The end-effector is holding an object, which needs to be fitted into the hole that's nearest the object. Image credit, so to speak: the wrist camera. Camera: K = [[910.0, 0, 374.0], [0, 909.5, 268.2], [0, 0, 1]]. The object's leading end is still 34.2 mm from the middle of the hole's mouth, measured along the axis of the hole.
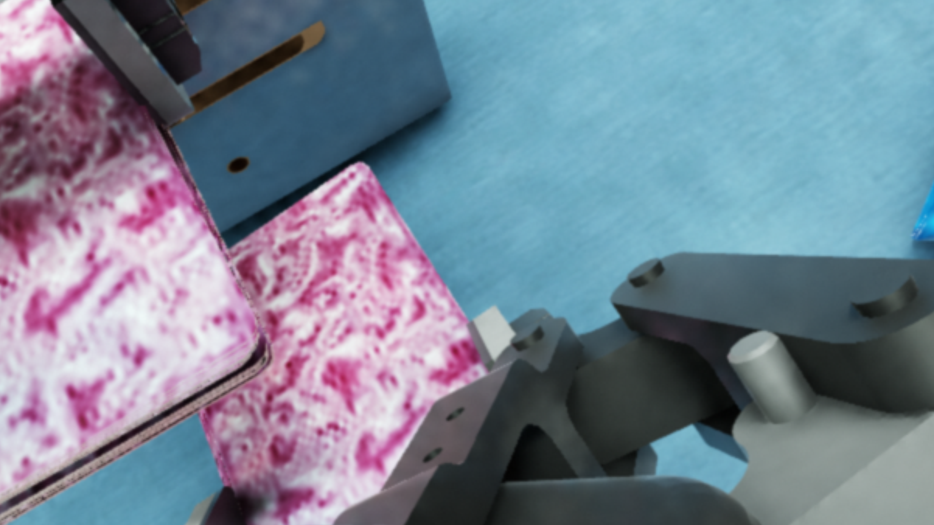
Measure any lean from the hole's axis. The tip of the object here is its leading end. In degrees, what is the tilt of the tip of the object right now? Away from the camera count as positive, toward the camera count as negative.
+9°

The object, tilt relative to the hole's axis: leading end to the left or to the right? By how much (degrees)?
Right, 1°

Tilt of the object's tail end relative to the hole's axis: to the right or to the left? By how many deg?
Left, 1°

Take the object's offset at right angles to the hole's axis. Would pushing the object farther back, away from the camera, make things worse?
Yes

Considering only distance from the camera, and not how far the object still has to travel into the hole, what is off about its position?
It is too far from the camera

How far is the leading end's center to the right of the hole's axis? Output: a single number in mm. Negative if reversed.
0

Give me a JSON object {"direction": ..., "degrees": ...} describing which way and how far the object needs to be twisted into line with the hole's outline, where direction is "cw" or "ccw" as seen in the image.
{"direction": "cw", "degrees": 5}

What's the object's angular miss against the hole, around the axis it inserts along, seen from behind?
5 degrees counterclockwise
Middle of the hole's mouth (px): (193, 105)
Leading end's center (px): (259, 232)
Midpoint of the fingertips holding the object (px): (375, 450)
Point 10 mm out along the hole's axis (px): (208, 134)
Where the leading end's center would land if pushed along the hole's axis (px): (206, 128)
